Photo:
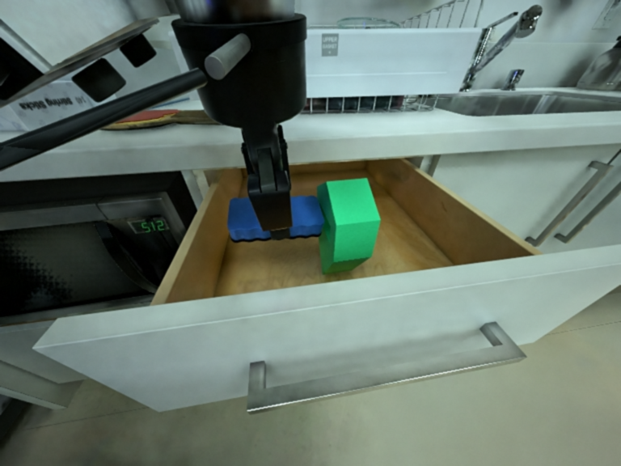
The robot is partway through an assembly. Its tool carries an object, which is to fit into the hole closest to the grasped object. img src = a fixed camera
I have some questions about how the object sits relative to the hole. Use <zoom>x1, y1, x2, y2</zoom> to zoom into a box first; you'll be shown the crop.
<zoom>180, 130, 360, 310</zoom>
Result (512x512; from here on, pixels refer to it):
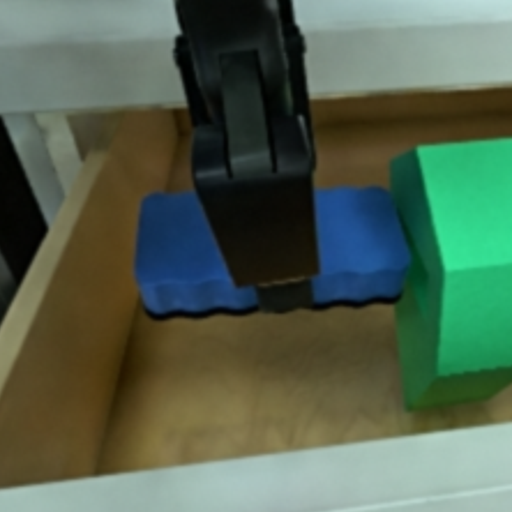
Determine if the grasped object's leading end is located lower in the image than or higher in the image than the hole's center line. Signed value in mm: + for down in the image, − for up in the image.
-8.2
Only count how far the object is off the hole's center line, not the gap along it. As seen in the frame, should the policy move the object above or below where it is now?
Below
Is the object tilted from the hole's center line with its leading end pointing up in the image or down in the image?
down
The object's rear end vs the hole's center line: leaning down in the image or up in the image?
up
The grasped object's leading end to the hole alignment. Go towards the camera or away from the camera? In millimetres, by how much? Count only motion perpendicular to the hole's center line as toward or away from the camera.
Hard to tell from this view: probably between 20.0 mm towards and 1.0 mm towards. I'd look again from closer, or from another side.
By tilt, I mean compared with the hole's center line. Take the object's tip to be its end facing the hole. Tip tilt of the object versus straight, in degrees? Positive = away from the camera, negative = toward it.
+4°
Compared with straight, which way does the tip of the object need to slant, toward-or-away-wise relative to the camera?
Toward the camera
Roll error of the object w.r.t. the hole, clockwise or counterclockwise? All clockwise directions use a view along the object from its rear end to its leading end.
clockwise
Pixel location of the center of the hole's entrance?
x=410, y=260
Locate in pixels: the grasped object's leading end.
x=397, y=242
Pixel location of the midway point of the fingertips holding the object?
x=281, y=260
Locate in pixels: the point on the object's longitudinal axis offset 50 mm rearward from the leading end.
x=283, y=248
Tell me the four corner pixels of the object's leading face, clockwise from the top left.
x=390, y=189, x=413, y=261, x=405, y=297, x=384, y=225
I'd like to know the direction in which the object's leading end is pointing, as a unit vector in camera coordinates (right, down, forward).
[0.98, -0.07, 0.21]
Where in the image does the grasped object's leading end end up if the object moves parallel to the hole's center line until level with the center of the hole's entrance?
x=405, y=241
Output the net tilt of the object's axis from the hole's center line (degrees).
5 degrees
